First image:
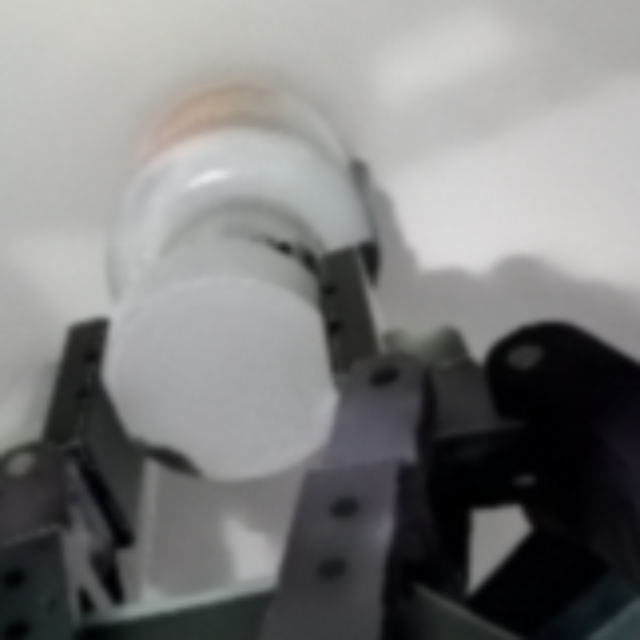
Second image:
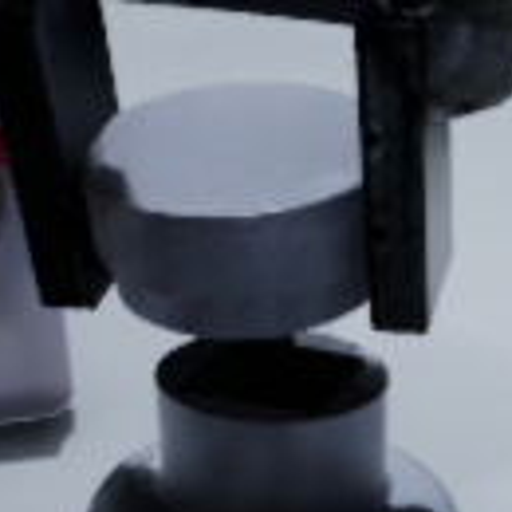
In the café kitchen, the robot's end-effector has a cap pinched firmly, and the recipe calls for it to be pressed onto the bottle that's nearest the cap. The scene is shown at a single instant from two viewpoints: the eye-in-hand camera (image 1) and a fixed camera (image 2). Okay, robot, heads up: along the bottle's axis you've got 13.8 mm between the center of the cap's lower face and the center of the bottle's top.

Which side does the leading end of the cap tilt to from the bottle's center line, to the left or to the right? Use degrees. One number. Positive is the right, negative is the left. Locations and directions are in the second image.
+5
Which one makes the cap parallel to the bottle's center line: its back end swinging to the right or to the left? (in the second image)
Right
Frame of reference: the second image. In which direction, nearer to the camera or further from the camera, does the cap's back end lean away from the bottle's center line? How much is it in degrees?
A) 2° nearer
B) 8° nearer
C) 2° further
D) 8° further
B
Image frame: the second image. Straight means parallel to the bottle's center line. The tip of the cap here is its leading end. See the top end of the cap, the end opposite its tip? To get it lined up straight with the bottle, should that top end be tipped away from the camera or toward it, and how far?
Away from the camera, 8 degrees.
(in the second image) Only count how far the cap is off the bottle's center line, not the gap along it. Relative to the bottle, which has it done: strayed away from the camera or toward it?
away
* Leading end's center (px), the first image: [226, 332]
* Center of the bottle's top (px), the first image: [244, 306]
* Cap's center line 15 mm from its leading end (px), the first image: [226, 381]
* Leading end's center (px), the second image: [253, 267]
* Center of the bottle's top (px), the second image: [272, 372]
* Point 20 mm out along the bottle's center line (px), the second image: [270, 225]
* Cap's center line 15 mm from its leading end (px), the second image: [239, 155]
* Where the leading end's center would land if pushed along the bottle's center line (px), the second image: [255, 367]
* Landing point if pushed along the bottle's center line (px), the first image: [227, 304]
